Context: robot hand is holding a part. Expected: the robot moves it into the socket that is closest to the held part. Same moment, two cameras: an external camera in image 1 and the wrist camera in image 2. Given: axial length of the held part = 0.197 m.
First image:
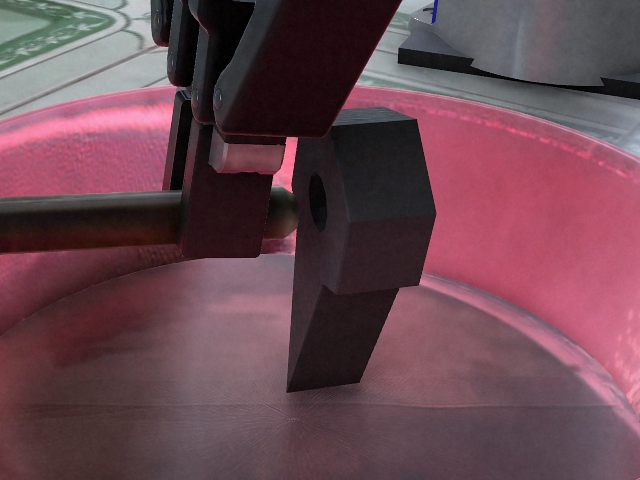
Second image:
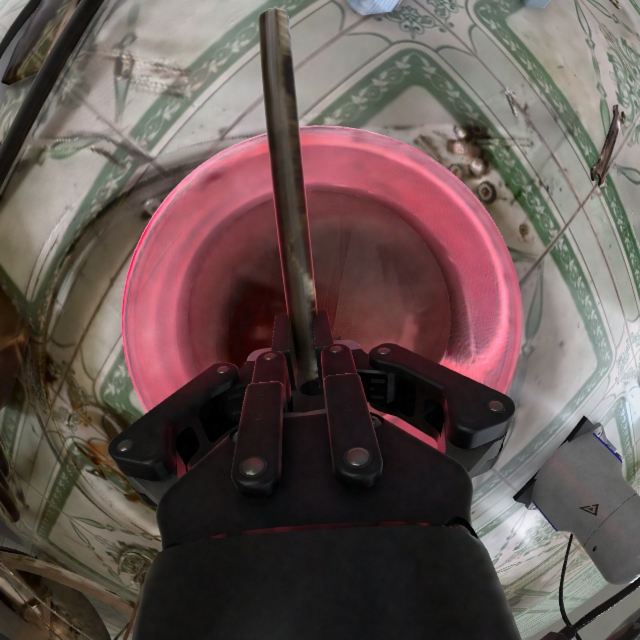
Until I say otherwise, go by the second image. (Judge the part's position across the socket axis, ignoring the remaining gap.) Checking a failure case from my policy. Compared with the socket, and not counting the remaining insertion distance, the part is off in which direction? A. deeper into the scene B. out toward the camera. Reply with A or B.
A
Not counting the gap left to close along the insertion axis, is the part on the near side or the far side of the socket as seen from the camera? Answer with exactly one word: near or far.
far
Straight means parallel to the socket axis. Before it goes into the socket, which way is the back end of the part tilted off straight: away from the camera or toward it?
The back end is tilted 3.8° toward the camera.
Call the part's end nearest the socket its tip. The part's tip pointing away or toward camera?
away
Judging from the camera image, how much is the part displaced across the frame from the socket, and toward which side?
1.8 mm toward the left
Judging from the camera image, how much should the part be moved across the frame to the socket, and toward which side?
1.8 mm toward the right
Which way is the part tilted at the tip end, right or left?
Right
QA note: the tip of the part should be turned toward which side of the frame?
Left
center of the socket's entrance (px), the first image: [317, 202]
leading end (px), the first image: [298, 211]
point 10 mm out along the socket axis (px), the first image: [283, 205]
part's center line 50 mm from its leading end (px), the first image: [121, 220]
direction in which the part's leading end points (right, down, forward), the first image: [0.94, -0.05, 0.34]
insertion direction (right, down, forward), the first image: [0.95, -0.10, 0.29]
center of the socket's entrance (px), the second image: [314, 388]
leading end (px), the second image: [310, 377]
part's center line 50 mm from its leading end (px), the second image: [299, 290]
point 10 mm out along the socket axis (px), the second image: [313, 372]
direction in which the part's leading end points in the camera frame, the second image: [0.09, 0.93, 0.37]
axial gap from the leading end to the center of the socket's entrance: 6.2 mm
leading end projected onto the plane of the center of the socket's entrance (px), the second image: [311, 386]
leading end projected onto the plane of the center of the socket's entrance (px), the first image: [319, 209]
